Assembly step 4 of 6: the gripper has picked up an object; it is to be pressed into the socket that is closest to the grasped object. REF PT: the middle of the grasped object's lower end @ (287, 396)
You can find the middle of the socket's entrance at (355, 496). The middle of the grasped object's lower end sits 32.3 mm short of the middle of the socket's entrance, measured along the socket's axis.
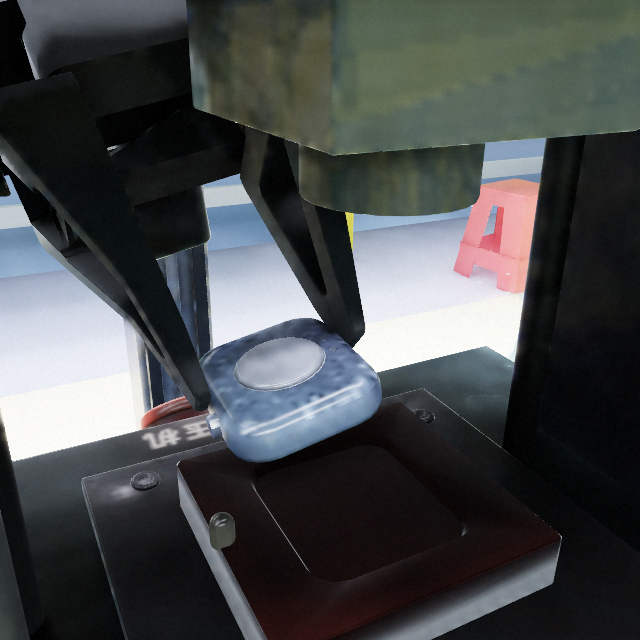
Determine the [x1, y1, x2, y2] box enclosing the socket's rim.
[240, 428, 484, 591]
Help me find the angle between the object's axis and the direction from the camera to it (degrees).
55
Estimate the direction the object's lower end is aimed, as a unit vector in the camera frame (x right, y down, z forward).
[0.17, 0.86, 0.48]
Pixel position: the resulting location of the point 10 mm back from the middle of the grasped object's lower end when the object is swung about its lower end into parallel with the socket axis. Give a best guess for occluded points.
(286, 361)
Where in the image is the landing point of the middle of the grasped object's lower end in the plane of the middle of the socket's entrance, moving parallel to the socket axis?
(288, 499)
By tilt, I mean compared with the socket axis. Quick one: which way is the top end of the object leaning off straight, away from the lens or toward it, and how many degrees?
Toward the lens, 6°
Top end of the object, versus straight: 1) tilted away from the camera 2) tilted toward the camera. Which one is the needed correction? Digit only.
1
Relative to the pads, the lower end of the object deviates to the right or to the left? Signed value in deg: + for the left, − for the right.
0
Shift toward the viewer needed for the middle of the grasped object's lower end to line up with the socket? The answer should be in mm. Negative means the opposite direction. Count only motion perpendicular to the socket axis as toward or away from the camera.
-1.8
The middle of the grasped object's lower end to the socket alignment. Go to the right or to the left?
Right
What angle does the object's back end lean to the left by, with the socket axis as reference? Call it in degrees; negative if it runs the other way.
10
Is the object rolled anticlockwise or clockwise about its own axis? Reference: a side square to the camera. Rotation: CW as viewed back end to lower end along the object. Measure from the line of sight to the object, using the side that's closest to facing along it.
Anticlockwise
